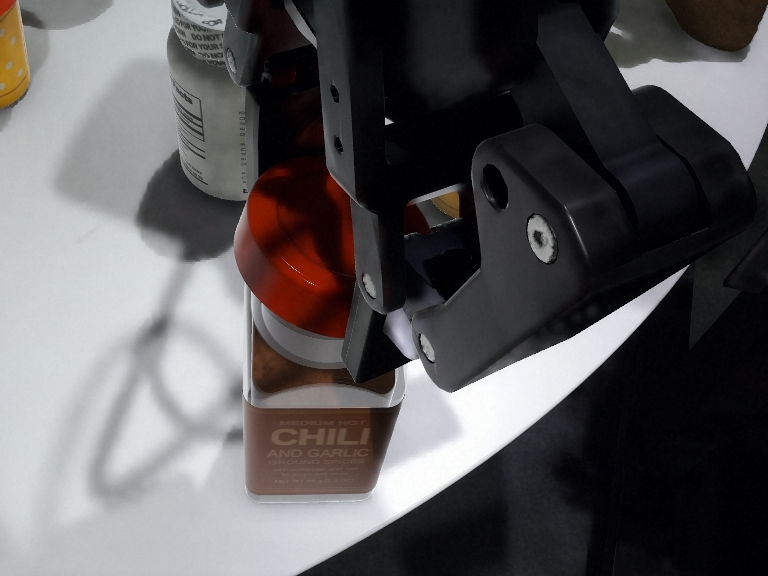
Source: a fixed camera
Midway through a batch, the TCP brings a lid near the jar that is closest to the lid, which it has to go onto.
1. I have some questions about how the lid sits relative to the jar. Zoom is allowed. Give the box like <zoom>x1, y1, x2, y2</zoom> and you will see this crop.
<zoom>170, 180, 440, 450</zoom>
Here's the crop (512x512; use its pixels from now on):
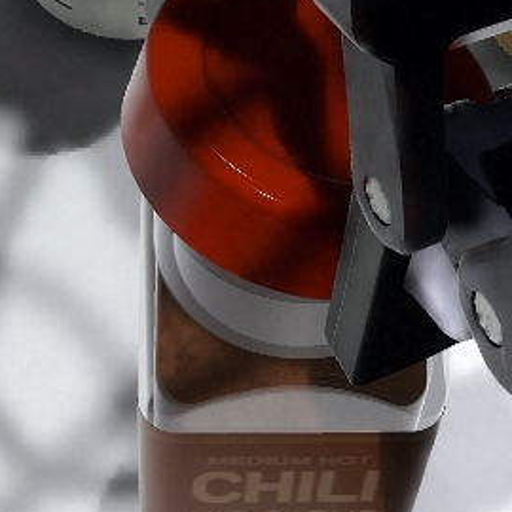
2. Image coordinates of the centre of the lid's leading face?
(298, 154)
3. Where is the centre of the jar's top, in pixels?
(305, 171)
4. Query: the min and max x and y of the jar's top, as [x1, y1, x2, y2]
[154, 52, 455, 302]
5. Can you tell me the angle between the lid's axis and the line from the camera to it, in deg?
44.7°
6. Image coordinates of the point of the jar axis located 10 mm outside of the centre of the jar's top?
(311, 126)
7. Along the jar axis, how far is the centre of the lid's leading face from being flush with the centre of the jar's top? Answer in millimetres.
6.1 mm
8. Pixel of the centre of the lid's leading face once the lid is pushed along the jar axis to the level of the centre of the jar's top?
(294, 182)
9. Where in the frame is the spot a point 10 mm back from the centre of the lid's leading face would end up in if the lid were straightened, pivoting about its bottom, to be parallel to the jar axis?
(303, 107)
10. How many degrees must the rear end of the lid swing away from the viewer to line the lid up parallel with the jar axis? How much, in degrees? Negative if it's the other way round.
-8.8
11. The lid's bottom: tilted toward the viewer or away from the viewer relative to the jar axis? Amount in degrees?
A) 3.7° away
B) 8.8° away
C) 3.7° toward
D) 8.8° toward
D
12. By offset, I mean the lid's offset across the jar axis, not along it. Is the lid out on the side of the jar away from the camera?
No
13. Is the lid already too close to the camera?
Yes
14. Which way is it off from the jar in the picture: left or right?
Left
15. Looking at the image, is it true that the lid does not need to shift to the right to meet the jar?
No
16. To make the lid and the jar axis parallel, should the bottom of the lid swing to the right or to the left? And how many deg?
Right, 12.9°
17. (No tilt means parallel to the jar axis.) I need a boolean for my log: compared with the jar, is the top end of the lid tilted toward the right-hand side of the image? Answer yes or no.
yes
